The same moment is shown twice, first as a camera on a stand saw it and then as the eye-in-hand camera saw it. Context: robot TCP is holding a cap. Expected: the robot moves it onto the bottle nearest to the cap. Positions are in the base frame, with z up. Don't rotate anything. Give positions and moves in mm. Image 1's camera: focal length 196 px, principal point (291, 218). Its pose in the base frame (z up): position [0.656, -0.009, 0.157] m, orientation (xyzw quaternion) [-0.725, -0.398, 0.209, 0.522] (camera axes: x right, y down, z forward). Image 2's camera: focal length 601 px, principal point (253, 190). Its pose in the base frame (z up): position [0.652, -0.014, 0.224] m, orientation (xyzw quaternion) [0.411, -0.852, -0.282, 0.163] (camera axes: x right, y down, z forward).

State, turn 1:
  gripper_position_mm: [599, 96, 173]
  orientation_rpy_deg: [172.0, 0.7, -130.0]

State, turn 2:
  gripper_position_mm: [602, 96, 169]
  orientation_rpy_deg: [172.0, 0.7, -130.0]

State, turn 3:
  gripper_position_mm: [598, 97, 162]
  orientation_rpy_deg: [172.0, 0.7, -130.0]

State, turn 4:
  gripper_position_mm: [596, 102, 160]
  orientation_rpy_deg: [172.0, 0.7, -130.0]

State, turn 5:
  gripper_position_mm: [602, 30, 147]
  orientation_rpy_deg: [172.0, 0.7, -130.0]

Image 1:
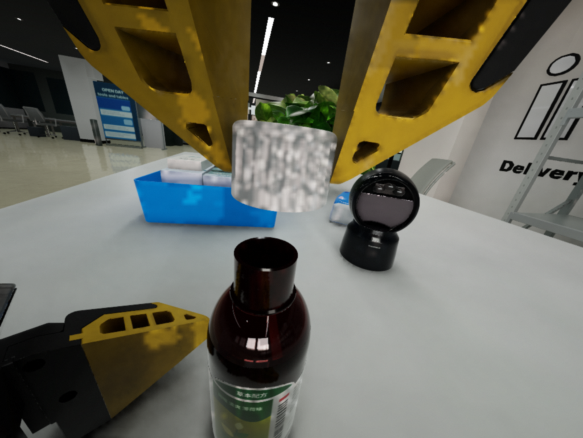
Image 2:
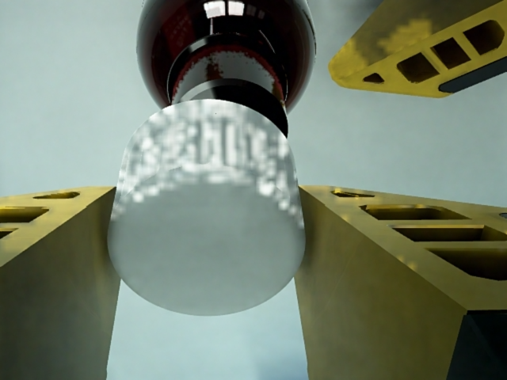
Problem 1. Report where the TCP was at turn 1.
[599, 96, 173]
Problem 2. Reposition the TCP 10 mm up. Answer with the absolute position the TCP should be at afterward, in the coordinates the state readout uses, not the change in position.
[602, 30, 157]
